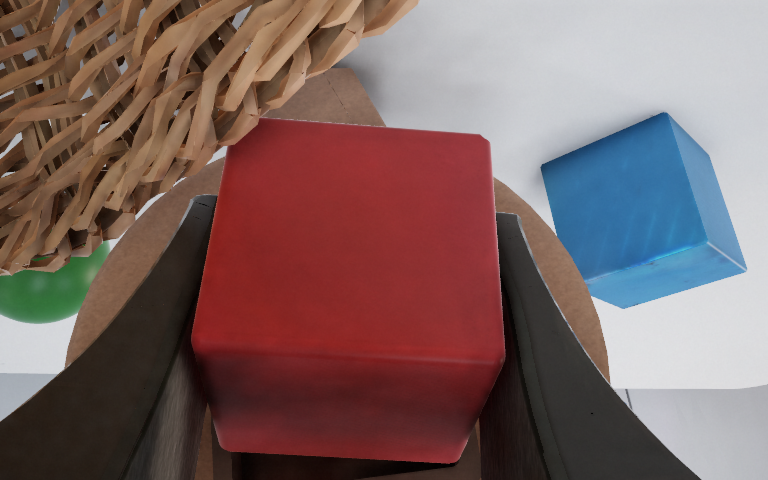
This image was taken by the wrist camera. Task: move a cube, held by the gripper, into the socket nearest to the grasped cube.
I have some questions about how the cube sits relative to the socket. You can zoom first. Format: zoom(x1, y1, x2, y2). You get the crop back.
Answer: zoom(90, 10, 550, 470)
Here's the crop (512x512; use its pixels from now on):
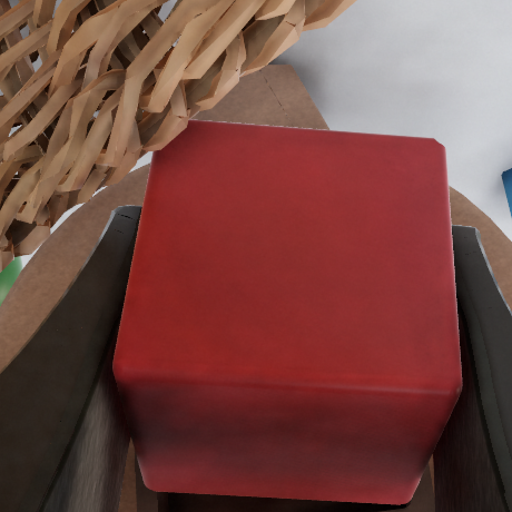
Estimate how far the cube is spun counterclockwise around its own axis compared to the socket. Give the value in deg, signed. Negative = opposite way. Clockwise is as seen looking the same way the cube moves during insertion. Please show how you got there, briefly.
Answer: Across its leading end, its midline runs from (162, 373) to (407, 388)
Matched to the socket, that would run from (160, 391) to (405, 371)
So it's rolled about 9° clockwise
Answer: -9
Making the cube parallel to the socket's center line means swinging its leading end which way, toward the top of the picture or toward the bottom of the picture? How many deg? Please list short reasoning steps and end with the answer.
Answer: Leading end at (285, 381)
30 mm back along its center line: (293, 301)
If it were straight, that would be at (278, 337)
The difference has a component of 36.9 px toward the top of the picture
At about 5.56 px/mm, that's 36.9 / 5.56 = 6.6 mm
Its rear end leans asin(6.6 / 30) = 13° that way, so its leading end points toward the bottom of the picture
Answer: 13° up
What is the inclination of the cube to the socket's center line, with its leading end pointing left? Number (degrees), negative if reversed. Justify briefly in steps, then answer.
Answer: Leading end at (285, 381)
30 mm back along its center line: (293, 301)
If it were straight, that would be at (278, 337)
The difference has a component of 13.5 px right
At about 5.84 px/mm, that's 13.5 / 5.84 = 2.3 mm
Its rear end leans asin(2.3 / 30) = 4° that way, so its leading end points left
Answer: 4
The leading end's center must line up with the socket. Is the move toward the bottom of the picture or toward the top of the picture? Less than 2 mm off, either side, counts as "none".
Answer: none
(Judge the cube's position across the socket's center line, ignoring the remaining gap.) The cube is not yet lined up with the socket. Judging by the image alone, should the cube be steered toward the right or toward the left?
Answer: Toward the left
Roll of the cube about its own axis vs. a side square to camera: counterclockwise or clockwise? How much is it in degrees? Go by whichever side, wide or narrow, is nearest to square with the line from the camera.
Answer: 2° counterclockwise
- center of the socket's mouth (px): (275, 397)
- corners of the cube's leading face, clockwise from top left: (177, 271), (404, 287), (410, 508), (143, 493)
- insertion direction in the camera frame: [-0.01, 0.38, 0.92]
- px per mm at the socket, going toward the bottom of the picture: 4.6
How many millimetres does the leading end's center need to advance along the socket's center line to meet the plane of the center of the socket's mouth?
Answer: Unclear when looking along the axis: roughly 7 to 28 mm. A side view would settle it.
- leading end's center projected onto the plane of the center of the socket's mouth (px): (288, 398)
